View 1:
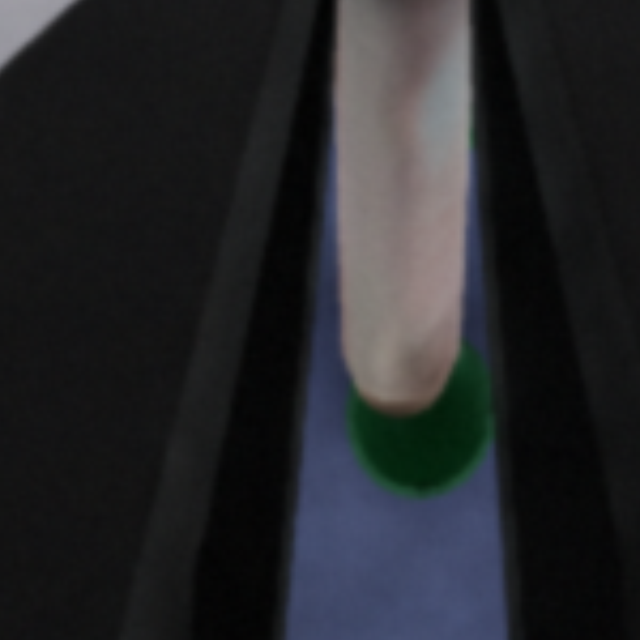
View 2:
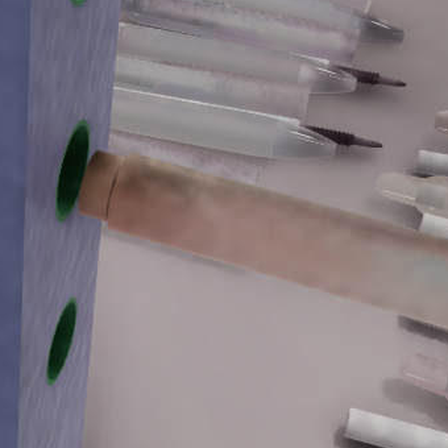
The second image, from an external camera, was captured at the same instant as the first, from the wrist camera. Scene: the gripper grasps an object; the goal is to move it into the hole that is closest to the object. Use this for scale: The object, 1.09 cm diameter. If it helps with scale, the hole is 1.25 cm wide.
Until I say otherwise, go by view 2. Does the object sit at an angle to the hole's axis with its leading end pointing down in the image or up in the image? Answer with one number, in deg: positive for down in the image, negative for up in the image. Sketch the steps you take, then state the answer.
Leading end at [89, 182]
30 mm back along its center line: [306, 243]
If it were straight, that would be at [309, 234]
The difference has a component of 9.7 px down in the image
At about 7.72 px/mm, that's 9.7 / 7.72 = 1.3 mm
Its tail end leans asin(1.3 / 30) = 2° that way, so its leading end points up in the image
Final answer: -2
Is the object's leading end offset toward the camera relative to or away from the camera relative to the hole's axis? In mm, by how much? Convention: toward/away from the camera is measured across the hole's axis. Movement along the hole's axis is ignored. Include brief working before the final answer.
View 2: leading end at [89, 182], hole at [73, 170]
View 1: leading end at [401, 361], hole at [421, 408]
Let g be the gap along the axis, d the offset away from view 2's camera, and s the offset downward in view 2
s ≈ 1.0 mm
In view 2 it looks 2.6 mm out along the axis: 0.97 g + 0.25 d = 2.6
In view 1 it looks -1.8 mm across the axis (right is positive): -0.71 d + 0.7 s = -1.8
Solving: g = 1.8 mm, d = 3.5 mm
Final answer: 3.5 mm away
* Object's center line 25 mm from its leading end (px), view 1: [402, 207]
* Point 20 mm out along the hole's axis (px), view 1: [418, 297]
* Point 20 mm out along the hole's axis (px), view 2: [219, 205]
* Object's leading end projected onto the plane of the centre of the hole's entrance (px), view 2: [77, 179]
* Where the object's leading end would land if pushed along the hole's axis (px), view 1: [401, 370]
